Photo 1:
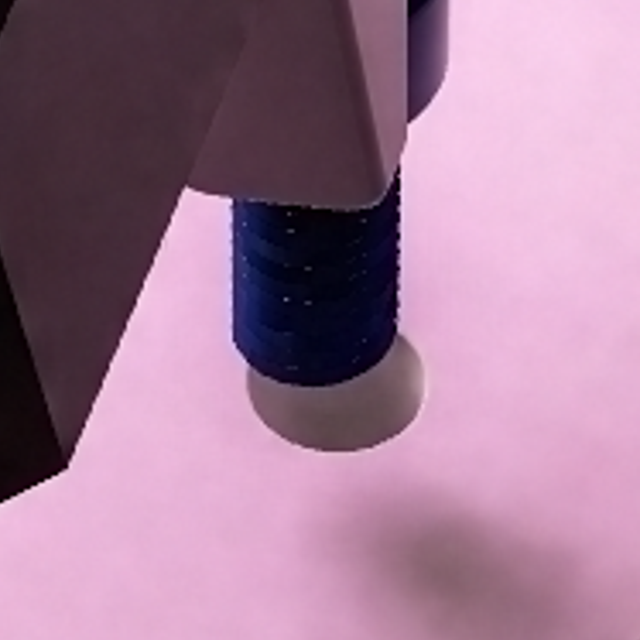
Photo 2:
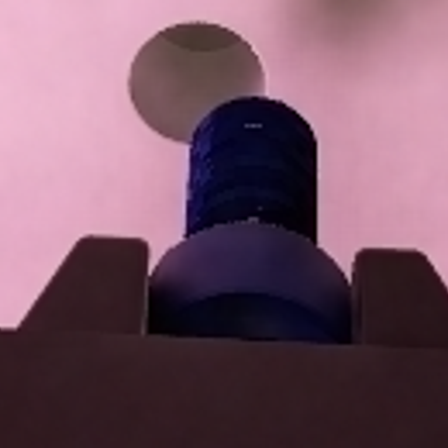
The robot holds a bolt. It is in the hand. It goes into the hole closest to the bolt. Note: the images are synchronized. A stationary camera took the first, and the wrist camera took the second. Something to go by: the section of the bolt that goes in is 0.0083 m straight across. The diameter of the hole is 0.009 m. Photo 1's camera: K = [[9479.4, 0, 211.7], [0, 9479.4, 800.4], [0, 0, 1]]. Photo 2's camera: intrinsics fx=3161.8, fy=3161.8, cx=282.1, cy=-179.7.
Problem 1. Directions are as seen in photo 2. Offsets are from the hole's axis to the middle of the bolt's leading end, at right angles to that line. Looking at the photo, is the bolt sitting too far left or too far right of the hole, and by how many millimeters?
Too far right, 3.9 mm
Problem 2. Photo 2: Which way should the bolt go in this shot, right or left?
It should go left.
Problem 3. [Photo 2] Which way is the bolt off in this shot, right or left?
It's off to the right.
